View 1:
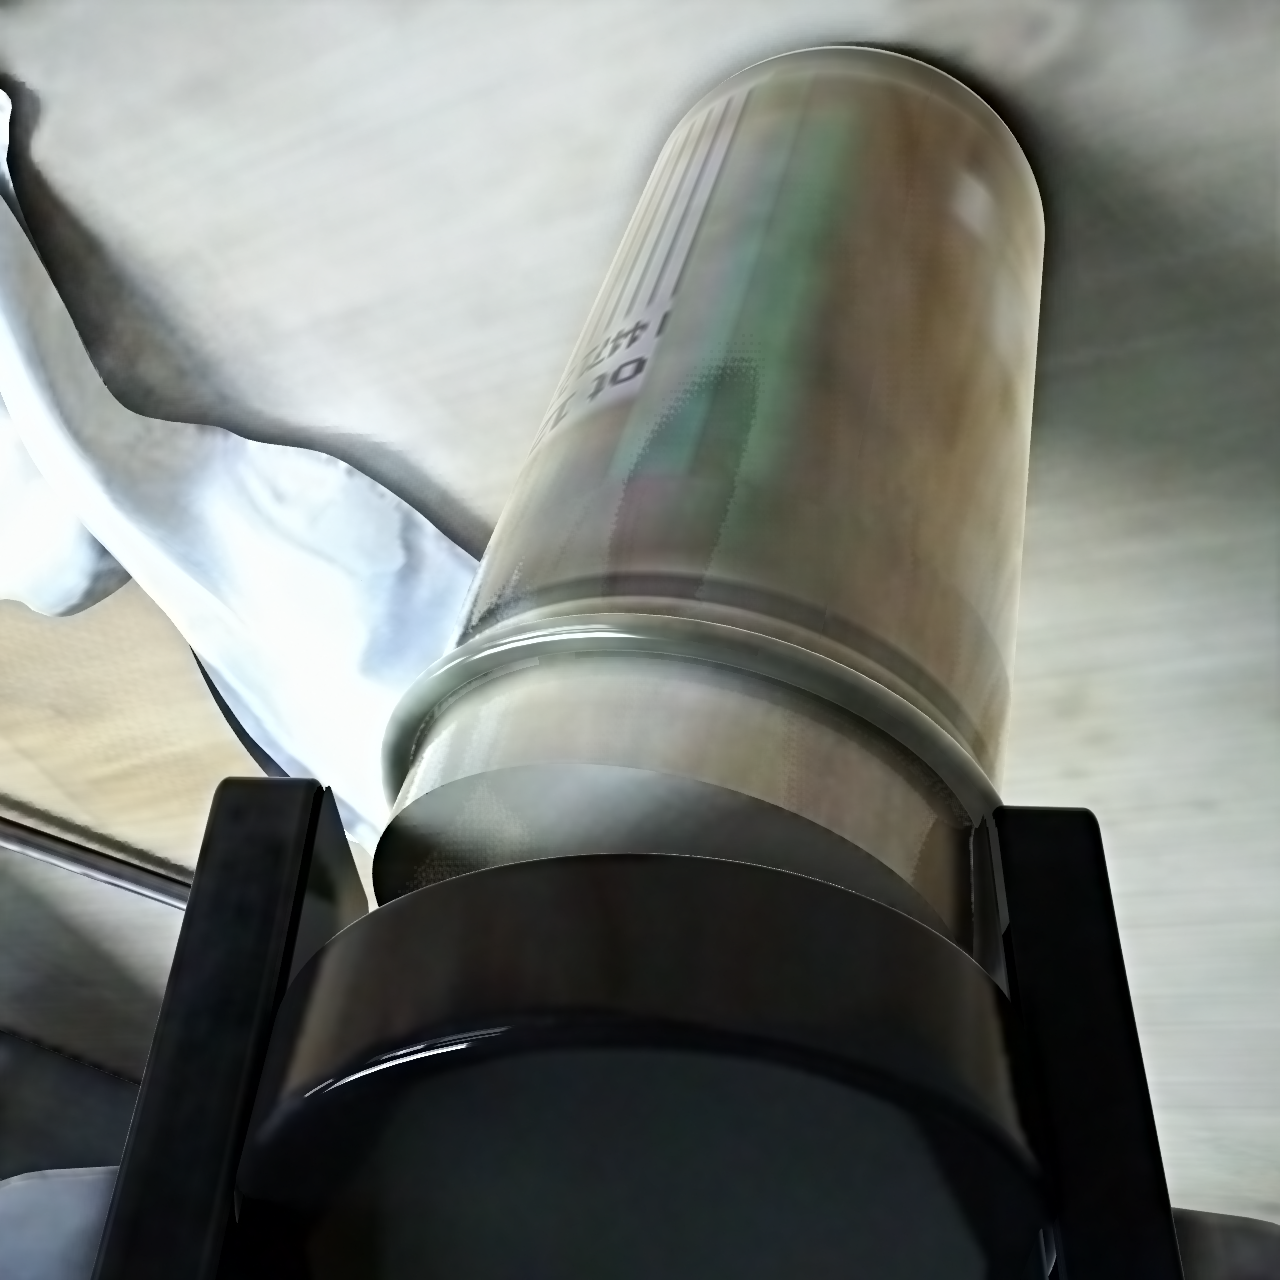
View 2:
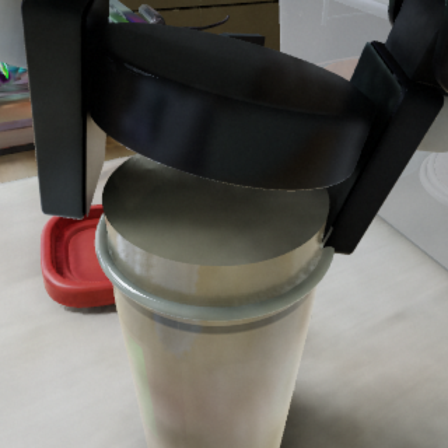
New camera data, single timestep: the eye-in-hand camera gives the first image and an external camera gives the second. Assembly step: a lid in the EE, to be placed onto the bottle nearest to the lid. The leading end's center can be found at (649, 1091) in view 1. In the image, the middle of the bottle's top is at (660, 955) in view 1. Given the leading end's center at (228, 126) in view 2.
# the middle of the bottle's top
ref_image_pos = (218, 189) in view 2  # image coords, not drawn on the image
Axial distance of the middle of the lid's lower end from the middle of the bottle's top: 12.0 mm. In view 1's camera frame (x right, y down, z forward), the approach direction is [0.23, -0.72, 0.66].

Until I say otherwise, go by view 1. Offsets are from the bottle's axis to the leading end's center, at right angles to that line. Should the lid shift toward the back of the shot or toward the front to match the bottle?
Toward the back

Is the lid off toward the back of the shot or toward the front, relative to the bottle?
Toward the front

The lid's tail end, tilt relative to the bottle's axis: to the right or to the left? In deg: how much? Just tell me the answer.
10° right

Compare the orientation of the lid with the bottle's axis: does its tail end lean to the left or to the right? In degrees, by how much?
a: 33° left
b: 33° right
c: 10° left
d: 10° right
d

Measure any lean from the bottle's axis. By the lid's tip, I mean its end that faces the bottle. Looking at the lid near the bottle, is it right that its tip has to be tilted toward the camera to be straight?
Yes
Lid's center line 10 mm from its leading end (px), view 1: (643, 1238)
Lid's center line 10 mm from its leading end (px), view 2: (239, 71)
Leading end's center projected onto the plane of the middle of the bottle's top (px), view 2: (226, 180)
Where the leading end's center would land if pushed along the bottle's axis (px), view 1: (686, 936)

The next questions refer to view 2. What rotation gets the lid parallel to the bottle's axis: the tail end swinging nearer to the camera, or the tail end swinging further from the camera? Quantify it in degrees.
7° nearer

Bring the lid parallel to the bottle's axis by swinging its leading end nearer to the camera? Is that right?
No
